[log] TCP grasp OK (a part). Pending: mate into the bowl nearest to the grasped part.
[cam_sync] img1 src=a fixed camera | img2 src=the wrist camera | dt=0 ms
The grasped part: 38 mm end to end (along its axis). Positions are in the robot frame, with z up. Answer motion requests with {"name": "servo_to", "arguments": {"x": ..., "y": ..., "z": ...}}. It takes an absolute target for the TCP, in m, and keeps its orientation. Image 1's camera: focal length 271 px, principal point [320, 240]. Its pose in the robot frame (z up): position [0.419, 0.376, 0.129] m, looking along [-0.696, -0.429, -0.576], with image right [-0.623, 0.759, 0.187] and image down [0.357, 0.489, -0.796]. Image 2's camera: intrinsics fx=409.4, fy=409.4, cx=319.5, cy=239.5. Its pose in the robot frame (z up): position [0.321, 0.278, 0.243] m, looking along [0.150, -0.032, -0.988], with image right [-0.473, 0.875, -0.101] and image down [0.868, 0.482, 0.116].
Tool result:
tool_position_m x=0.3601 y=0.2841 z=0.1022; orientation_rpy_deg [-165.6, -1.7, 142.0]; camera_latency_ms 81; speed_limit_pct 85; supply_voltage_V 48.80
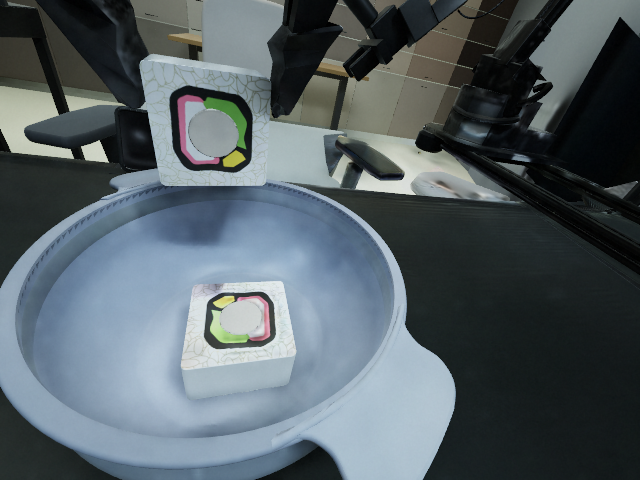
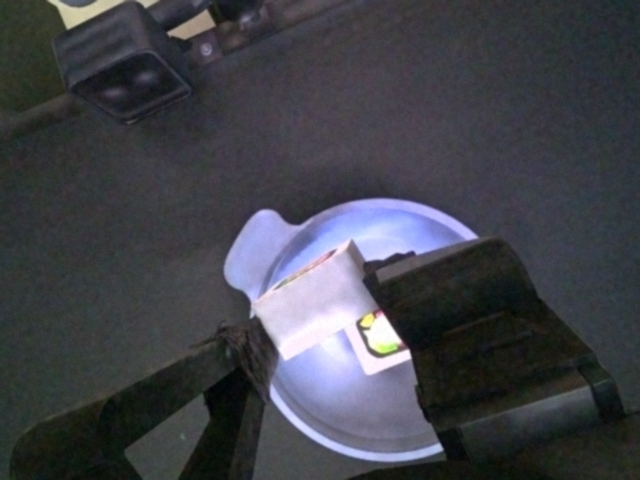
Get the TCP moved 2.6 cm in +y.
{"name": "servo_to", "arguments": {"x": 0.3601, "y": 0.3101, "z": 0.1022}}
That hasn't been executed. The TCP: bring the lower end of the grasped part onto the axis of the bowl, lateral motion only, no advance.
{"name": "servo_to", "arguments": {"x": 0.3721, "y": 0.3162, "z": 0.1022}}
